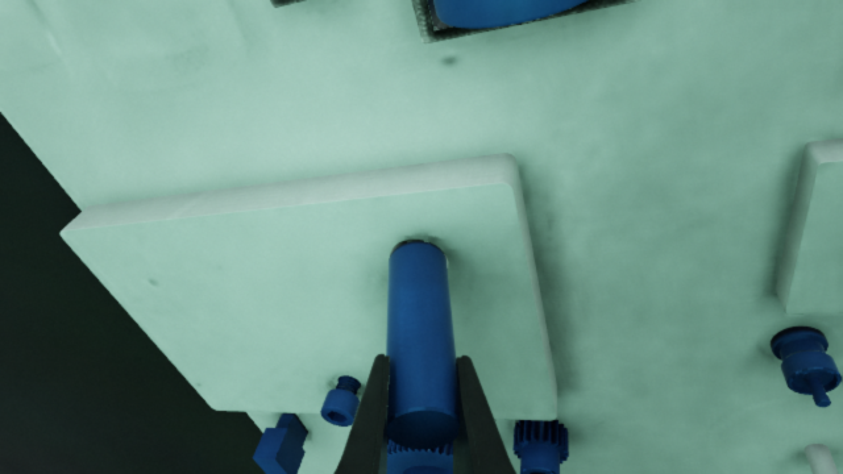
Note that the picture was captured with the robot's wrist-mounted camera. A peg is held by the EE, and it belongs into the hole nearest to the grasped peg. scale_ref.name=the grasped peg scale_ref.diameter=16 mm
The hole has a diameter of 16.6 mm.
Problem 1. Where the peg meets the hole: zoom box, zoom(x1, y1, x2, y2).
zoom(250, 70, 590, 410)
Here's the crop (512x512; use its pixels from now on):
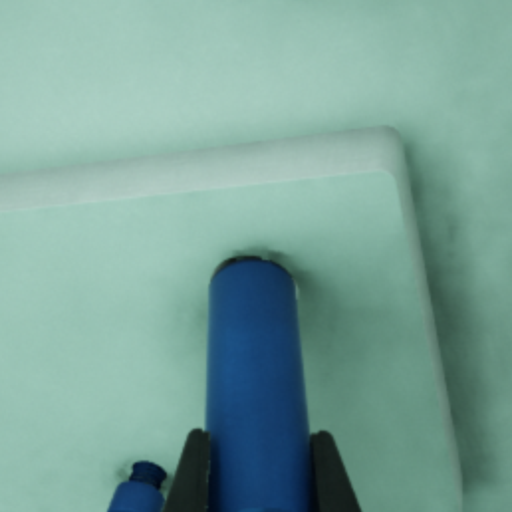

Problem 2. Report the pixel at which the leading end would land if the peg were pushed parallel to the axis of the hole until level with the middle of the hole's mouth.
[256, 273]

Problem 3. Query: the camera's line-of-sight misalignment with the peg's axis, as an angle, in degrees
43 deg

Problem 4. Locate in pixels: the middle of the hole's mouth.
[254, 289]

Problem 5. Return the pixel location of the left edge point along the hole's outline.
[211, 277]

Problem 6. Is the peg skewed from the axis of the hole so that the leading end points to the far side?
Yes

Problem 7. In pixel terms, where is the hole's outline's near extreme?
[263, 258]

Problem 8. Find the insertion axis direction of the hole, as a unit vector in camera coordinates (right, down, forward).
[0.19, -0.65, 0.74]

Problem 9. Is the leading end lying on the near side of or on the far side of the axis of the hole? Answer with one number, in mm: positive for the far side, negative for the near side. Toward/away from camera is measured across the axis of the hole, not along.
-4.3

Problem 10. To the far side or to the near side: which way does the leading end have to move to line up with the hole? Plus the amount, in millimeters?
Far side, 4.3 mm

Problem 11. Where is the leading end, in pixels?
[251, 289]

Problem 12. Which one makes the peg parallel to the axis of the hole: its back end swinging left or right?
Left

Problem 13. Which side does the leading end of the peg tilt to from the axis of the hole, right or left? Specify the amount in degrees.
Left, 12 deg

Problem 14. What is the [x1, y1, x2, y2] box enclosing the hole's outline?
[211, 256, 297, 321]

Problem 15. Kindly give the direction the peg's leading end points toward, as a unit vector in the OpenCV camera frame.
[-0.03, -0.65, 0.76]

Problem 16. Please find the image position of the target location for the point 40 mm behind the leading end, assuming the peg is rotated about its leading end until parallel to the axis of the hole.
[198, 477]
